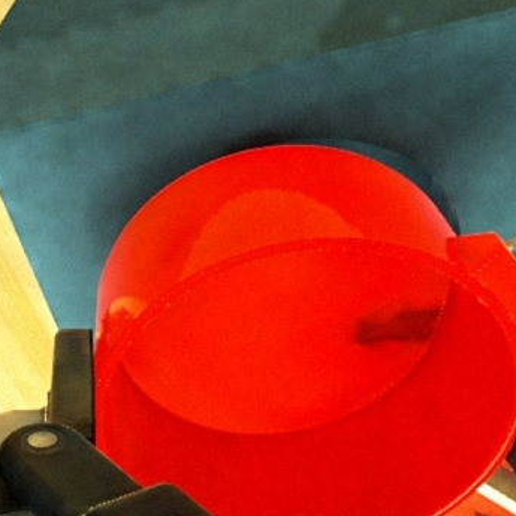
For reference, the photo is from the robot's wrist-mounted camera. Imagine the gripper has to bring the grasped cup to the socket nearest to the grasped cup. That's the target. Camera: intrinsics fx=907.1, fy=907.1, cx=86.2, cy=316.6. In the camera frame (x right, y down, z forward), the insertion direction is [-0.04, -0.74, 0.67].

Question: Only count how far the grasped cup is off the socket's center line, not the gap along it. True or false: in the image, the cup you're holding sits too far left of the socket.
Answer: True
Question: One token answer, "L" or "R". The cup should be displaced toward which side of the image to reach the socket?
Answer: R
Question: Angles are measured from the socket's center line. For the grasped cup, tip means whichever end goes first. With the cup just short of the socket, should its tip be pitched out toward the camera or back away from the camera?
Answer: Out toward the camera
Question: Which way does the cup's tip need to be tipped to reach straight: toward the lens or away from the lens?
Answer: Toward the lens, by 12°.
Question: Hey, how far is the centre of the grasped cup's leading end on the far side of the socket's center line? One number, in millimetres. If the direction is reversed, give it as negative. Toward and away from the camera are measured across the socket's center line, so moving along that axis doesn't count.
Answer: -9
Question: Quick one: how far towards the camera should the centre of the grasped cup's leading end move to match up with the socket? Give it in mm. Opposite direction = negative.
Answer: -9
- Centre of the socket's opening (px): (282, 278)
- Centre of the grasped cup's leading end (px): (273, 302)
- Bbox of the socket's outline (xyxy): [111, 138, 460, 384]
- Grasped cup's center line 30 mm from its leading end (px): (298, 402)
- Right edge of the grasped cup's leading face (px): (454, 258)
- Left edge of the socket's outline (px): (118, 319)
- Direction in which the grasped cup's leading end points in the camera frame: [0.02, -0.59, 0.81]
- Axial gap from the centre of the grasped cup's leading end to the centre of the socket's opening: 14 mm
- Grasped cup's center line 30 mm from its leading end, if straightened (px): (303, 425)
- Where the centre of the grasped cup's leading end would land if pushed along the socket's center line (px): (261, 253)
